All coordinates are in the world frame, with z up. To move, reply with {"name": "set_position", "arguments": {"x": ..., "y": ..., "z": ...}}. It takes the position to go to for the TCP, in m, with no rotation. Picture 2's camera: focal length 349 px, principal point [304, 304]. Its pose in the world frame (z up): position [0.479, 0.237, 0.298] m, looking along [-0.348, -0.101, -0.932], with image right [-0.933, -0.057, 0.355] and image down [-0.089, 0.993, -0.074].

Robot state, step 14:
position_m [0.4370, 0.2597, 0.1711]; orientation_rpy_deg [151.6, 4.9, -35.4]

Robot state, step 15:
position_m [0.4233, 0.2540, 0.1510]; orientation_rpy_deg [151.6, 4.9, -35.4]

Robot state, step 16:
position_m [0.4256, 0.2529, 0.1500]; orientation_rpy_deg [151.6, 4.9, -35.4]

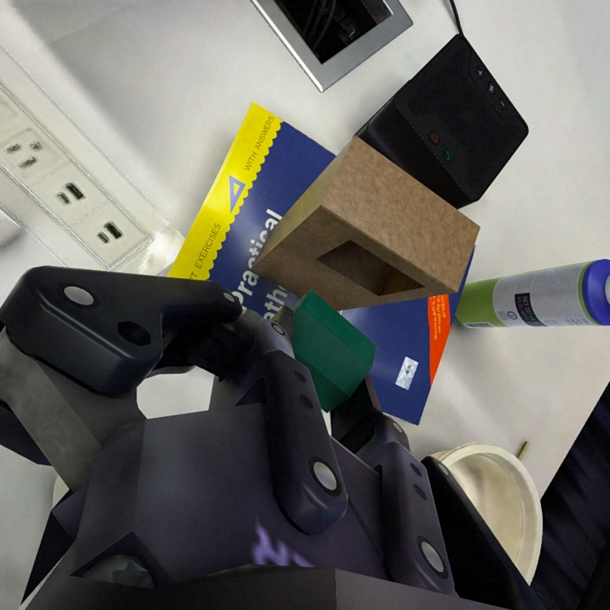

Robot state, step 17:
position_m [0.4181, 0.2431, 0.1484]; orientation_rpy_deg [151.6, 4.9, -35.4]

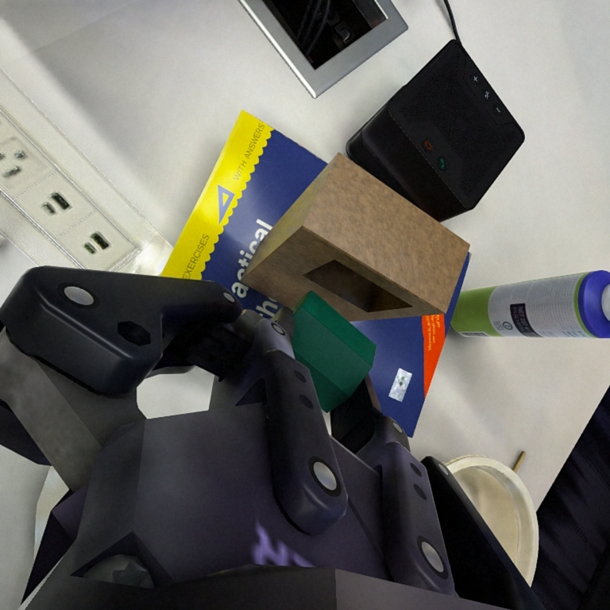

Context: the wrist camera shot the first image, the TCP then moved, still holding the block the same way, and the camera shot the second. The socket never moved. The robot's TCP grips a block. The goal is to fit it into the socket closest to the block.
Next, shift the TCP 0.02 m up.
{"name": "set_position", "arguments": {"x": 0.4181, "y": 0.2431, "z": 0.1684}}

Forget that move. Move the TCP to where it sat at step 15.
{"name": "set_position", "arguments": {"x": 0.4233, "y": 0.2540, "z": 0.1510}}
